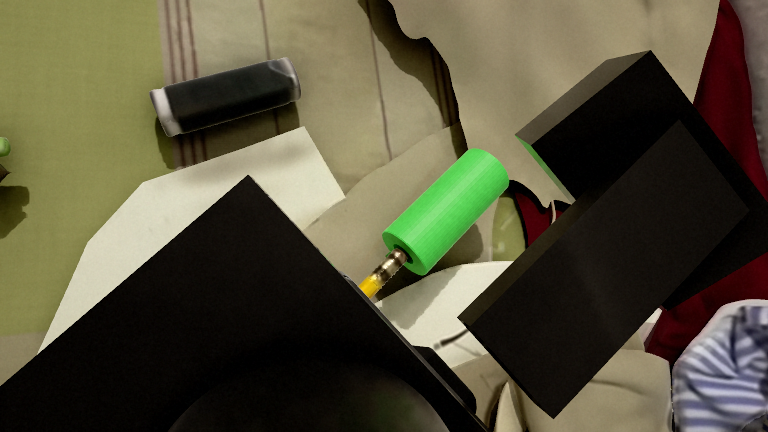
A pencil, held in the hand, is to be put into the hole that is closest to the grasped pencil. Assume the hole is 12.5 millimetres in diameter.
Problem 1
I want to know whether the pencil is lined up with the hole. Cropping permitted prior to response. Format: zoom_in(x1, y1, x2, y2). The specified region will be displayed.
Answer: zoom_in(350, 200, 450, 300)
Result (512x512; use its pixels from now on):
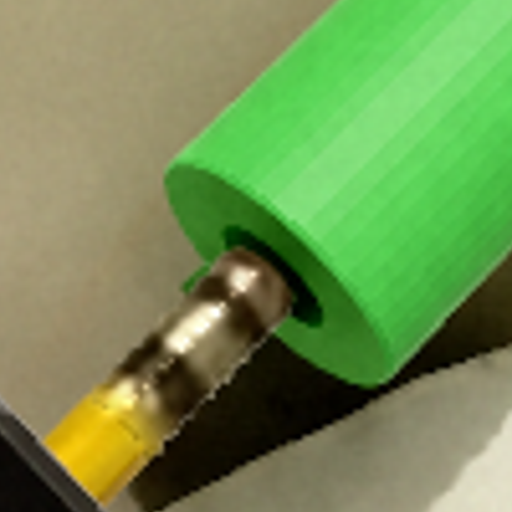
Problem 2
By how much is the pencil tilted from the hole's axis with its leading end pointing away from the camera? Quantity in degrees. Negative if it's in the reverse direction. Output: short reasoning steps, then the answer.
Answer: If it were straight, the pencil would be seen about 73° from end-on
It's seen about 72° from end-on
Its tail end leans 73 - 72 = 1° closer to the camera, so its leading end points farther from the camera
Answer: 1
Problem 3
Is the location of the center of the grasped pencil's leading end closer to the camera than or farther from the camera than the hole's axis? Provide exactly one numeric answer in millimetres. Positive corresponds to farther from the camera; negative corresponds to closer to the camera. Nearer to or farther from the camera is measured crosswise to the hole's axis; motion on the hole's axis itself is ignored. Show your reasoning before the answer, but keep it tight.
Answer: Leading end at x=263, y=276, hole at x=272, y=276
Gap along the axis ≈ 2.7 mm
Pushed straight in, it lands at x=284, y=255
Its miss has a component of 23.0 px closer to the camera
Scale that way ≈ 3.3 px/mm
Offset = 23.0 / 3.3 = 7.0 mm
Answer: -7.0
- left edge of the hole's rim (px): x=223, y=228
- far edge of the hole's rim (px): x=259, y=290
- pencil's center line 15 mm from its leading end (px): x=148, y=396
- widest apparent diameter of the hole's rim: 138 px
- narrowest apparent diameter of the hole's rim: 40 px
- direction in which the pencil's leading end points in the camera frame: [0.67, -0.65, 0.35]
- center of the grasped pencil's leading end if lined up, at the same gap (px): x=252, y=297
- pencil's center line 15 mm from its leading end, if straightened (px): x=145, y=395
